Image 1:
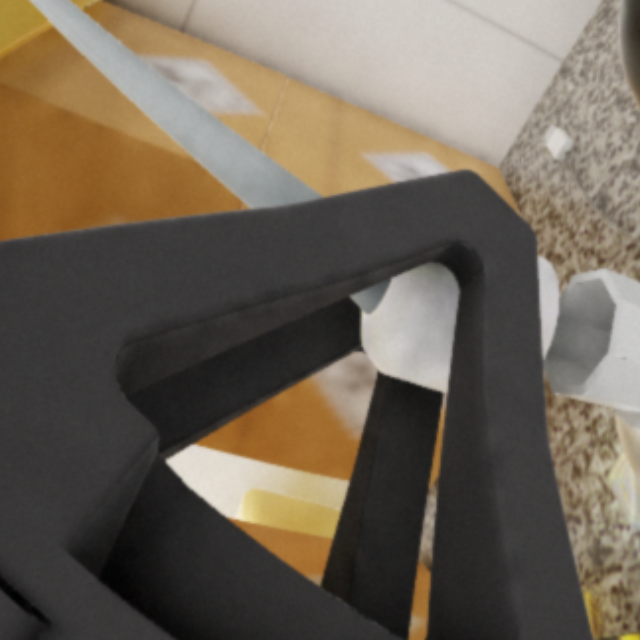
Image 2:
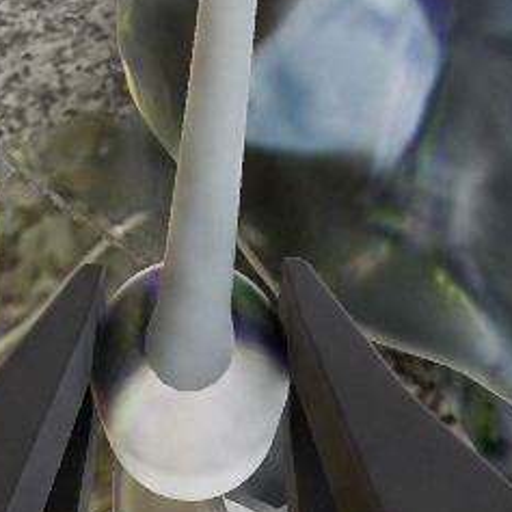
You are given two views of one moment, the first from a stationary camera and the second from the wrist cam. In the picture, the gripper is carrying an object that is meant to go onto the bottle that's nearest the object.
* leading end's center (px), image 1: (509, 329)
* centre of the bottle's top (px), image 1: (578, 332)
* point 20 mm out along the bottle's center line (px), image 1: (457, 292)
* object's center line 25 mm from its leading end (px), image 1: (366, 274)
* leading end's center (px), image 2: (190, 395)
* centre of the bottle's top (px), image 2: (272, 437)
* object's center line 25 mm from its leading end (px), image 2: (189, 339)
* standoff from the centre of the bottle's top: 4.9 mm
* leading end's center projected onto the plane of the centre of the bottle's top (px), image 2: (192, 404)
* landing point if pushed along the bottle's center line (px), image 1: (535, 337)

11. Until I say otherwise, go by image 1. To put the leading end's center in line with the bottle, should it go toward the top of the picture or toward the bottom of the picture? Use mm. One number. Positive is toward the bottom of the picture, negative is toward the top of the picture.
-2.7

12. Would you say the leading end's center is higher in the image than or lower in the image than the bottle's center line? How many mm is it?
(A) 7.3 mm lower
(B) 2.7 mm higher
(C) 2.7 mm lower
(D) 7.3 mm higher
C

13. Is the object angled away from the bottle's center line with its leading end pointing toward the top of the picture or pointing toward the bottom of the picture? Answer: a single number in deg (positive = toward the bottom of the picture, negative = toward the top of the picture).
3

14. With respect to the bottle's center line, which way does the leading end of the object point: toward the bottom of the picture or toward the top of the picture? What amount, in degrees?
3 degrees down

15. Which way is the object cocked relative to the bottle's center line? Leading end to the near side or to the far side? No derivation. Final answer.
far side

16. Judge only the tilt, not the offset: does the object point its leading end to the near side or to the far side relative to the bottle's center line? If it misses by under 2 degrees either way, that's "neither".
far side

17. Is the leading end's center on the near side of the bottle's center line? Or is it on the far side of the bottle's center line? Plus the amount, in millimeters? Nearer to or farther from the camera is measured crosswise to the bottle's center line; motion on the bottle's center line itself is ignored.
11.8 mm to the far side

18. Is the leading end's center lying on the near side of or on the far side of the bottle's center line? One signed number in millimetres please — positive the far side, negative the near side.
11.8
